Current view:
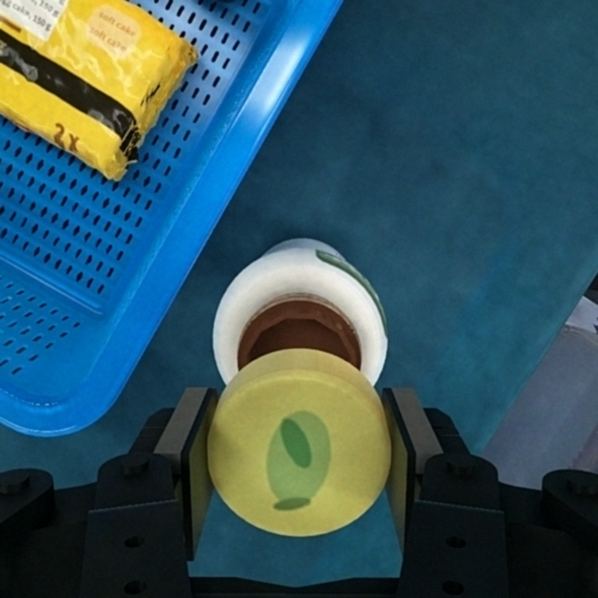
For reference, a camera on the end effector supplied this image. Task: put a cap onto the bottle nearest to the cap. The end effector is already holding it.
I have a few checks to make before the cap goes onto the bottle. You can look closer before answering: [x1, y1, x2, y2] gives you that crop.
[110, 268, 440, 598]
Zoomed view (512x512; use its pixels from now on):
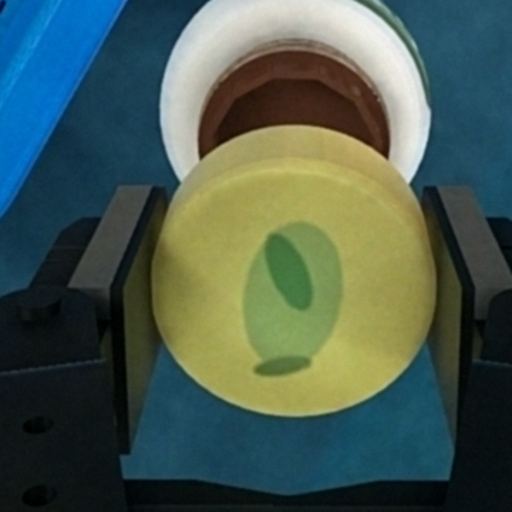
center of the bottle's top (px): (293,158)
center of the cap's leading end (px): (294,245)
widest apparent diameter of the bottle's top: 179 px
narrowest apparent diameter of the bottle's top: 174 px
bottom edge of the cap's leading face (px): (295,359)
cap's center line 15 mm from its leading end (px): (292,296)
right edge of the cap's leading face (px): (426,246)
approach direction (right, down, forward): [0.01, -0.12, 0.99]
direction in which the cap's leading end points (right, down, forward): [0.02, -0.28, 0.96]
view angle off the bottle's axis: 13°

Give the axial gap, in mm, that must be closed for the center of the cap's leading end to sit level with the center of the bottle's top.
Hard to tell when looking along the axis: about 35 to 55 mm. A look from the side would settle it.

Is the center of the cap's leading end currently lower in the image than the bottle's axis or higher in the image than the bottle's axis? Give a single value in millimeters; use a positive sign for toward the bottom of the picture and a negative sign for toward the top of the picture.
4.5

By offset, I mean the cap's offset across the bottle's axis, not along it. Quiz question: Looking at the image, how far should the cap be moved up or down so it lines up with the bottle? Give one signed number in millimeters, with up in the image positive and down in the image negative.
+4.5 mm

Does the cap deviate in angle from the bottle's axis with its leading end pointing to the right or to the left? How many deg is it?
right, 1°

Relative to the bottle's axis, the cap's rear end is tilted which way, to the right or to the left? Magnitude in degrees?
left, 1°

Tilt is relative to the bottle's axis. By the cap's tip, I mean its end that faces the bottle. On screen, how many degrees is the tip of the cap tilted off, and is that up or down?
10°, up

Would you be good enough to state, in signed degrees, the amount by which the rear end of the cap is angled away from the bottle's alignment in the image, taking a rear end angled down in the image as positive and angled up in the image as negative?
+10°
